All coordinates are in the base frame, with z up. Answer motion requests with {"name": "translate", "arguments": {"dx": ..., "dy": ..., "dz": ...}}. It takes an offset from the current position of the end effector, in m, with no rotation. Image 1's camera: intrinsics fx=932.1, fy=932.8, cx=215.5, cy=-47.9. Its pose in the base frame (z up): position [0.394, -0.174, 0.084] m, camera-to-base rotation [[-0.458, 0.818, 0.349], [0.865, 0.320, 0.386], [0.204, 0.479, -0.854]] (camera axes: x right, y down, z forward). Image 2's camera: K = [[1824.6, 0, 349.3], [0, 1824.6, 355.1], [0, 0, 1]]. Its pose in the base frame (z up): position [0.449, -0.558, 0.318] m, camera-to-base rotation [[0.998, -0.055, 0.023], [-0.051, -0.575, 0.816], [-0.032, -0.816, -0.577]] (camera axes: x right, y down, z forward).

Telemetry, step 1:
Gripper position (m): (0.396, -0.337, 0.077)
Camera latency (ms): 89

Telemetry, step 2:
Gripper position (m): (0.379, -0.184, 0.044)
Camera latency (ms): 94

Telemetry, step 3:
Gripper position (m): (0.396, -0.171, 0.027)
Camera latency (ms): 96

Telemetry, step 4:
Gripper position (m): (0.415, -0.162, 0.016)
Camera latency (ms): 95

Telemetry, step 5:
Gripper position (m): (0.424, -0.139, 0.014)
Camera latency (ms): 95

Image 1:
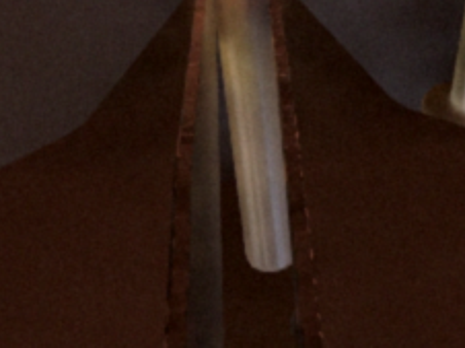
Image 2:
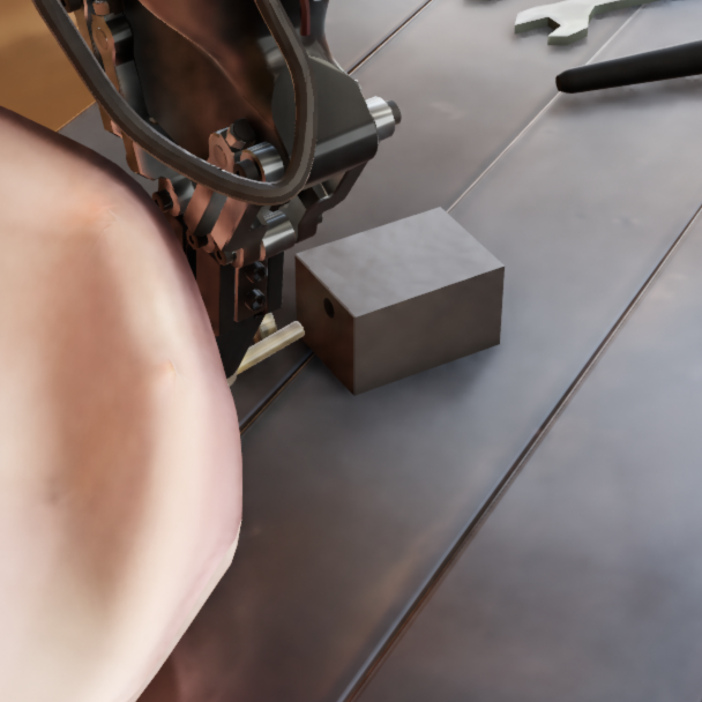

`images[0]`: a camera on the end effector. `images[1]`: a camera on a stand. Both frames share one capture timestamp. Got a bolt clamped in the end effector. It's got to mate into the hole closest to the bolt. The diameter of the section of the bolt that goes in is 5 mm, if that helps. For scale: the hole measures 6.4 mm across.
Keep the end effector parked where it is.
{"name": "translate", "arguments": {"dx": 0.000, "dy": 0.000, "dz": 0.000}}

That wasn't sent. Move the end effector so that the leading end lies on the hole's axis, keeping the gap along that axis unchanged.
{"name": "translate", "arguments": {"dx": -0.003, "dy": 0.006, "dz": -0.001}}

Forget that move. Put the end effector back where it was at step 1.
{"name": "translate", "arguments": {"dx": -0.028, "dy": -0.198, "dz": 0.063}}
